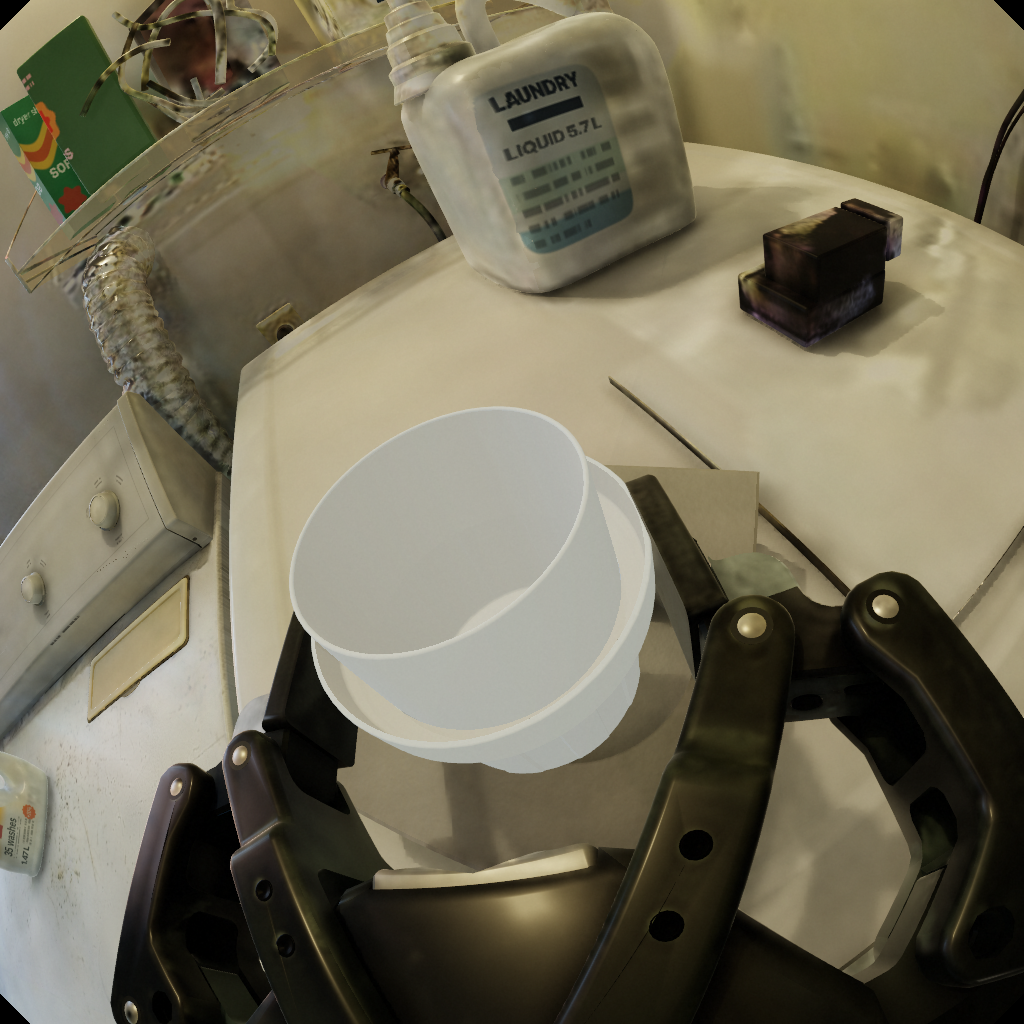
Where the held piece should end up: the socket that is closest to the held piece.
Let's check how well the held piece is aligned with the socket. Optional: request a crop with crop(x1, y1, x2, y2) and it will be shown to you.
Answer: crop(240, 400, 770, 930)
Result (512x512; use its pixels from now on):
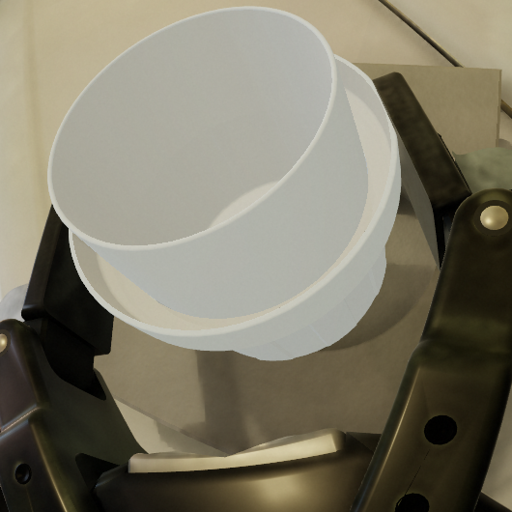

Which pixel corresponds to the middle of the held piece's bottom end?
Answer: (283, 261)

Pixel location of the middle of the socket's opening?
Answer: (324, 236)

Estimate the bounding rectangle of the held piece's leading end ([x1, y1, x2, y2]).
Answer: [189, 177, 386, 362]

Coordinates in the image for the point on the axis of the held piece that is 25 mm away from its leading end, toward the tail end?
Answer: (252, 217)

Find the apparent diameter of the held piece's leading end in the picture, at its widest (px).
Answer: 205

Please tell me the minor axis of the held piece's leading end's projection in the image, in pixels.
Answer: 175

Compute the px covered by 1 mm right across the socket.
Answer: 3.4

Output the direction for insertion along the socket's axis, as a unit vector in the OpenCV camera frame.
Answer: [0.34, 0.58, 0.74]

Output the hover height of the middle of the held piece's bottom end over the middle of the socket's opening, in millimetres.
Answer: 5.5

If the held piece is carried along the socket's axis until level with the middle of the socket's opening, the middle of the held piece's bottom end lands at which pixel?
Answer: (289, 267)

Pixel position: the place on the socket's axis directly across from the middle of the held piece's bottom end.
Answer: (319, 229)

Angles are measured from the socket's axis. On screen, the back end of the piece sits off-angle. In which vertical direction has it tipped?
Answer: Up

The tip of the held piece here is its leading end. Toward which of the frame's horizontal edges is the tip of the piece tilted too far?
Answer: Toward the bottom edge

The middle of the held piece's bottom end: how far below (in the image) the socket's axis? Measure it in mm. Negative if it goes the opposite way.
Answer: +8.1

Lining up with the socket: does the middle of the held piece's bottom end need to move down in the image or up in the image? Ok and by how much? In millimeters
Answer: 8.1 mm up

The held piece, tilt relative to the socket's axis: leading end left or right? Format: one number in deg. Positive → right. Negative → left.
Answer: -1

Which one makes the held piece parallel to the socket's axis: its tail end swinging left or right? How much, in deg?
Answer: 1 deg left
